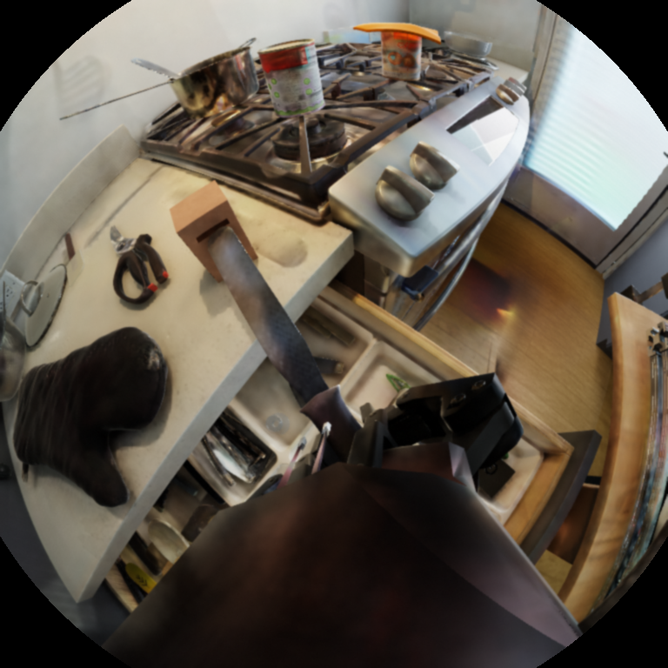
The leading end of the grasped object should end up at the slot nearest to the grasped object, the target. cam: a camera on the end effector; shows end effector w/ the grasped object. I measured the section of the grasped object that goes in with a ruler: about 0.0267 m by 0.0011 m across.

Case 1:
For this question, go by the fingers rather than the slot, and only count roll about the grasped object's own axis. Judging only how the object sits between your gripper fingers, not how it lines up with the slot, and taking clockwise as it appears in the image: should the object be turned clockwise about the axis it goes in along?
Yes

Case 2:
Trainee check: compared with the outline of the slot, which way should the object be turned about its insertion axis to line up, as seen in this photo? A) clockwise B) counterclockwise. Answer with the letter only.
A

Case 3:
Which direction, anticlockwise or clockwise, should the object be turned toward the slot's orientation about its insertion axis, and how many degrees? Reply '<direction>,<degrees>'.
clockwise,14

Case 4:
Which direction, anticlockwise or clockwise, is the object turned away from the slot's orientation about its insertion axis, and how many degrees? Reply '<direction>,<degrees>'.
anticlockwise,14

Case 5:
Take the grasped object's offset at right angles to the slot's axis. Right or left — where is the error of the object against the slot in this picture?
Right

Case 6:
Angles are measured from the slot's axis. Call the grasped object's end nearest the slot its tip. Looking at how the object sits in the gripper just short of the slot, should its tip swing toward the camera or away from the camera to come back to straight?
Its tip should swing 11° away from the camera.

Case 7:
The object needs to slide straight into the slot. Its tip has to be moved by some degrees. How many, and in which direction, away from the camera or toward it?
11 degrees, away from the camera.

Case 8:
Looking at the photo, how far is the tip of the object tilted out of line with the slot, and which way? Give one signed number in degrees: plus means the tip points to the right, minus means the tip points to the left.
-3°
